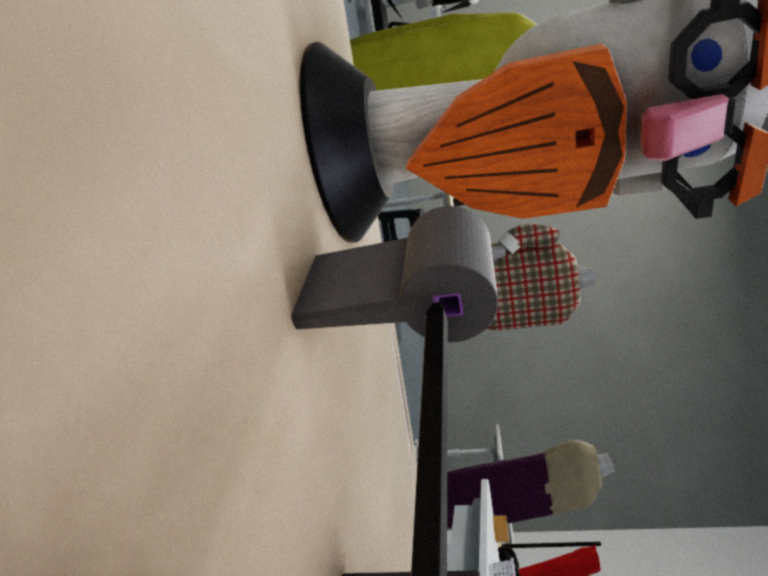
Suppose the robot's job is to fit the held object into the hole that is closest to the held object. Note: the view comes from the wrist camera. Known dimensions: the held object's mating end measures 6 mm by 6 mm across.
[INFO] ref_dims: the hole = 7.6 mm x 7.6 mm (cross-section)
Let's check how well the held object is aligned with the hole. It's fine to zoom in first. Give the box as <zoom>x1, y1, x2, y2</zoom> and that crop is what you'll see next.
<zoom>380, 270, 500, 390</zoom>
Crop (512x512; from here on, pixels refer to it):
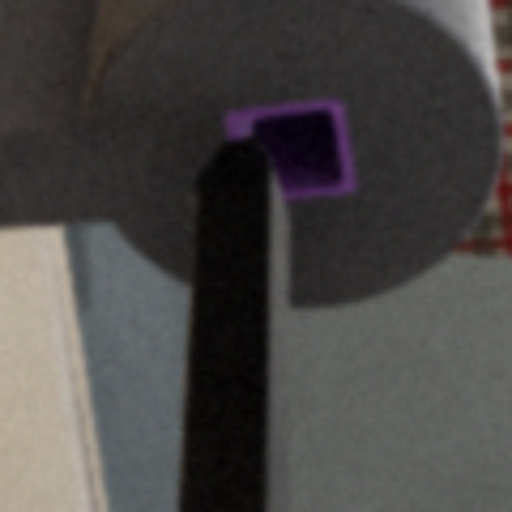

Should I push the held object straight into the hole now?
No. Turn the held object 5.7° clockwise, as seen from its rear end. Shift the held object 4 mm right and 2 mm farther from the camera. Then guide it straight in.

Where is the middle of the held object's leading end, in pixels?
[244, 150]

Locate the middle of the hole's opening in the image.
[291, 152]

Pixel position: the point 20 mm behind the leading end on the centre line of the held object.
[239, 320]

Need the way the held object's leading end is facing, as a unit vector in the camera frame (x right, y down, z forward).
[0.10, -0.59, 0.80]

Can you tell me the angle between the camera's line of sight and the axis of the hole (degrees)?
36.5

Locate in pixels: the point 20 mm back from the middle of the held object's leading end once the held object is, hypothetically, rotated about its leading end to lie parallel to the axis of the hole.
[238, 315]

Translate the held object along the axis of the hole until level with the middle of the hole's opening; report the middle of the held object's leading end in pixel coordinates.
[245, 135]
